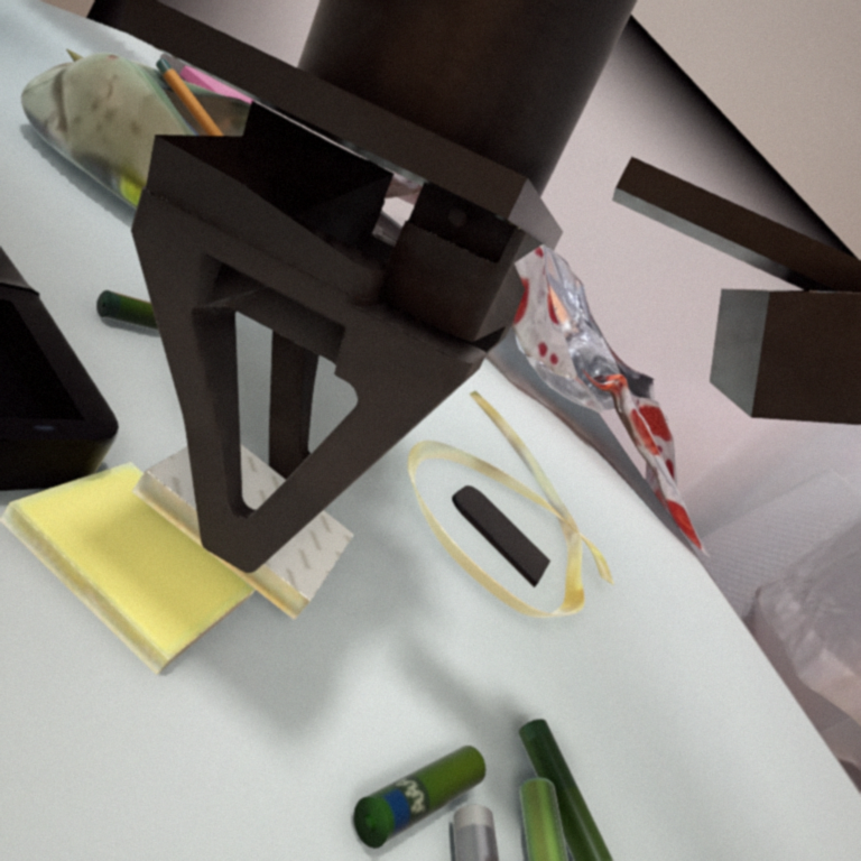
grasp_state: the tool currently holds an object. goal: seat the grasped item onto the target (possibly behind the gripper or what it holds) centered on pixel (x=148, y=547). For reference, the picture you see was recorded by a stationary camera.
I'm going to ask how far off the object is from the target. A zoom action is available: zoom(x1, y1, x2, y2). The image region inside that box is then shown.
zoom(0, 330, 510, 840)
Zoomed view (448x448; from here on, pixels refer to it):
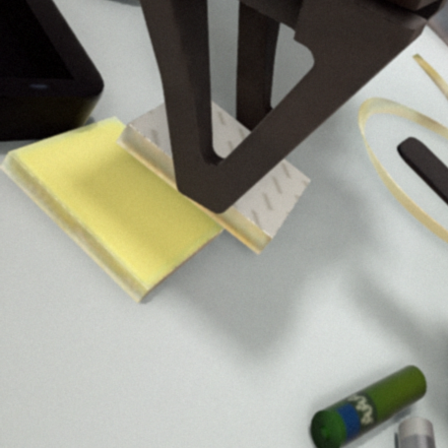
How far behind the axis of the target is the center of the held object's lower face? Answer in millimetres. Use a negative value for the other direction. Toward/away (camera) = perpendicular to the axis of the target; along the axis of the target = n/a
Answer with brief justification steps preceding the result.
Leading end at [216, 171], target at [130, 191]
Gap along the axis ≈ 11.7 mm
Pushed straight on, it lands at [196, 196]
Its miss has a component of 32.3 px away from the viewer
Scale that way ≈ 2.29 px/mm
Offset = 32.3 / 2.29 = 14.1 mm
So: 14.1
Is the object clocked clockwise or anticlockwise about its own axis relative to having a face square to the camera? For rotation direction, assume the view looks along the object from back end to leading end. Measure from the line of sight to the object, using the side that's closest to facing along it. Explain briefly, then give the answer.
Across its leading end, its midline runs from [152, 120] to [280, 222]
Square to the camera, that would run from [147, 123] to [282, 217]
So it's rolled about 6° clockwise
So: clockwise
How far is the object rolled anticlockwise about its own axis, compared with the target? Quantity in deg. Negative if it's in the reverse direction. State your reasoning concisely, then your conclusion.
Across its leading end, its midline runs from [152, 120] to [280, 222]
Matched to the target, that would run from [158, 117] to [276, 226]
So it's rolled about 7° anticlockwise
So: 7
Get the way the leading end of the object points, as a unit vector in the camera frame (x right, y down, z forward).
[-0.61, 0.72, 0.33]
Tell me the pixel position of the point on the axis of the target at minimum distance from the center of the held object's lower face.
[150, 163]
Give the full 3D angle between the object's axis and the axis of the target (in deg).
1°
